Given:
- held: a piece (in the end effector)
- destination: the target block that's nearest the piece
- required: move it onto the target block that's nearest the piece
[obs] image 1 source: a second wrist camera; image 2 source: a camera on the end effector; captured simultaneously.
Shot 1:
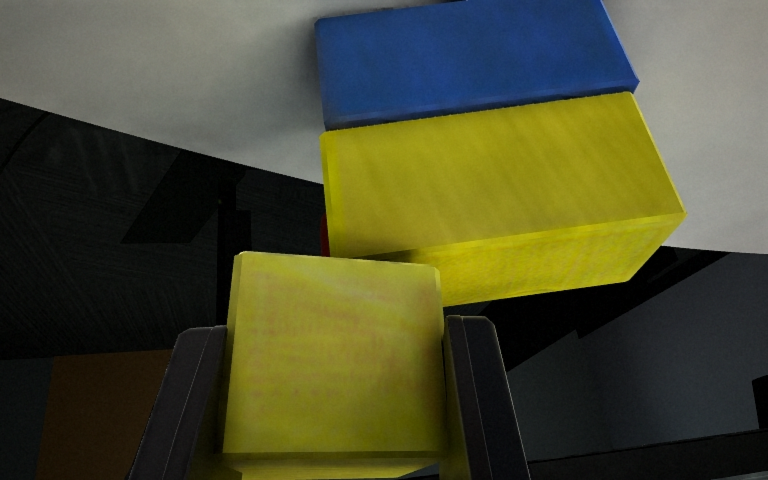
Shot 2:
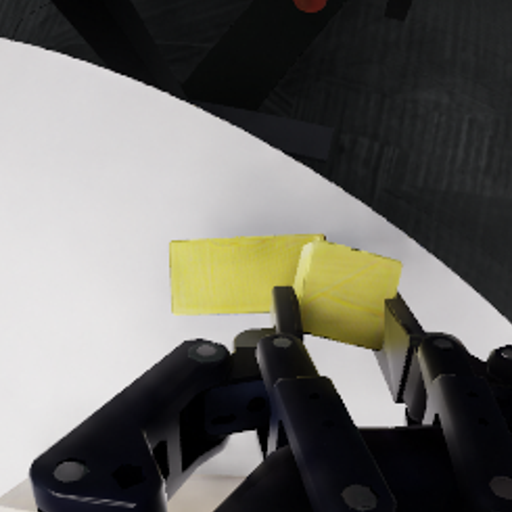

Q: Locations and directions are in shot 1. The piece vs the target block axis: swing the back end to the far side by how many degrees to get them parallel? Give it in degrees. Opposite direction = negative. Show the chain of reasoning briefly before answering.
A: If it were straight, the piece would be seen about 68° from end-on
It's seen about 67° from end-on
Its back end leans 68 - 67 = 1° to the near side, so its leading end points to the far side
=> +1
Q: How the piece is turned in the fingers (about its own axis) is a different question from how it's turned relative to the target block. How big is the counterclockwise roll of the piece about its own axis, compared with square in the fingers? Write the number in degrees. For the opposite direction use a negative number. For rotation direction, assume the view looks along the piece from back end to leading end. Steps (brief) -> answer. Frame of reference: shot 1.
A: Across its leading end, its midline runs from (234, 289) to (414, 299)
Square in the fingers, that would run from (237, 296) to (417, 292)
So it's rolled about 12° clockwise
=> -12
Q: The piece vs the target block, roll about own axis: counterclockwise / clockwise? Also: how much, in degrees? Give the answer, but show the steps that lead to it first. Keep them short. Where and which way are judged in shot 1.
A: Across its leading end, its midline runs from (234, 289) to (414, 299)
Matched to the target block, that would run from (238, 299) to (418, 289)
So it's rolled about 16° clockwise
=> 16 degrees clockwise
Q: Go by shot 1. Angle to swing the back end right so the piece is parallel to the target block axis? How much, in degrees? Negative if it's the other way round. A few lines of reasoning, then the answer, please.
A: Leading end at (328, 294)
20 mm back along its center line: (326, 418)
If it were straight, that would be at (338, 417)
The difference has a component of 11.7 px left
At about 6.57 px/mm, that's 11.7 / 6.57 = 1.8 mm
Its back end leans asin(1.8 / 20) = 5° that way, so its leading end points right
=> +5
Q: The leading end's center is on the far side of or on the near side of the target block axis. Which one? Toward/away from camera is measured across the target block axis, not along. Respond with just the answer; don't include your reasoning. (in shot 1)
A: Near side
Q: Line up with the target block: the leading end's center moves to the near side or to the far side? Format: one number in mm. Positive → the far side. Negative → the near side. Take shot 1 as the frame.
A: +10.7
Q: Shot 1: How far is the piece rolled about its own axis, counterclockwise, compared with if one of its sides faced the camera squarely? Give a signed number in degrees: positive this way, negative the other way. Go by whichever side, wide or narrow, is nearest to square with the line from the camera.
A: -8
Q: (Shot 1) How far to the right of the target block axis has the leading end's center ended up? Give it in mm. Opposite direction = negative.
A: -30.5
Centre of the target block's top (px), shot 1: (500, 274)
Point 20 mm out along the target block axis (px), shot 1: (527, 382)
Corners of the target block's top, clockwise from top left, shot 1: (330, 264), (694, 214), (630, 282), (348, 321)
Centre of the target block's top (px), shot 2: (247, 274)
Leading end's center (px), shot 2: (333, 293)
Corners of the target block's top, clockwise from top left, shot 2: (167, 240), (326, 232), (329, 310), (170, 316)
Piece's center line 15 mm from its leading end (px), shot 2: (341, 294)
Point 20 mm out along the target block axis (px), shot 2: (242, 273)
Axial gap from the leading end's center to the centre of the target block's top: 2.7 mm
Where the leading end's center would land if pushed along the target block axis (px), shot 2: (333, 293)
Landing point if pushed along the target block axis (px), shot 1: (326, 280)
